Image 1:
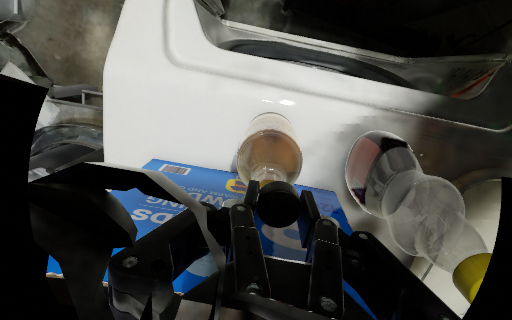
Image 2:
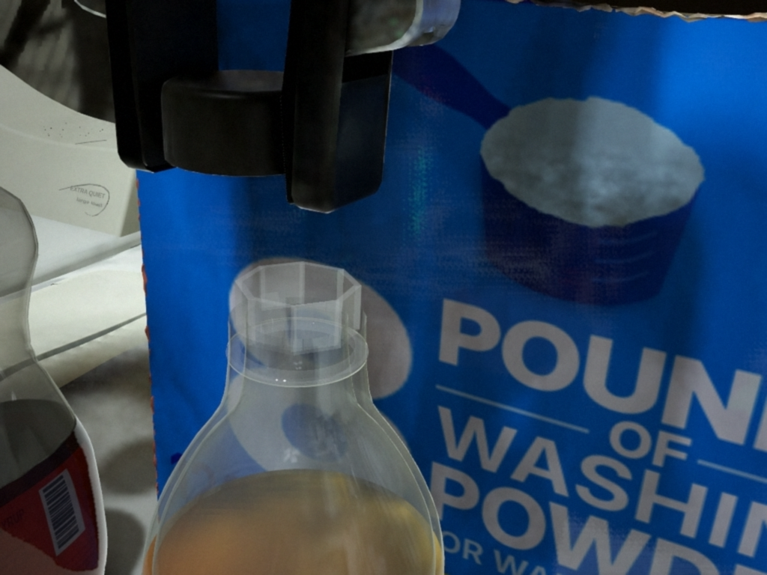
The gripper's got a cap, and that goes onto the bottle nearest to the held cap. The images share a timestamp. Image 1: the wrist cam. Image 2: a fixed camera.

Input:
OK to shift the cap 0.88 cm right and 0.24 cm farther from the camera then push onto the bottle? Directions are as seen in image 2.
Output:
Yes. It's already straight, so go ahead.
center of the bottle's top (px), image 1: (268, 191)
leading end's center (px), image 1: (277, 200)
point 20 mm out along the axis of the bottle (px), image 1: (268, 203)
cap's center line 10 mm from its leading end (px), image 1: (278, 207)
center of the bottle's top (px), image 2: (298, 282)
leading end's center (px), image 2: (250, 155)
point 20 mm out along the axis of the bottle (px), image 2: (299, 183)
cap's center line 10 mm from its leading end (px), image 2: (248, 99)
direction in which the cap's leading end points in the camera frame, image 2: [-0.03, 0.92, 0.38]
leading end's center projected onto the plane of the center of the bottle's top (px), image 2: (252, 287)
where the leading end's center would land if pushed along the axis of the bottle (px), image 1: (277, 184)
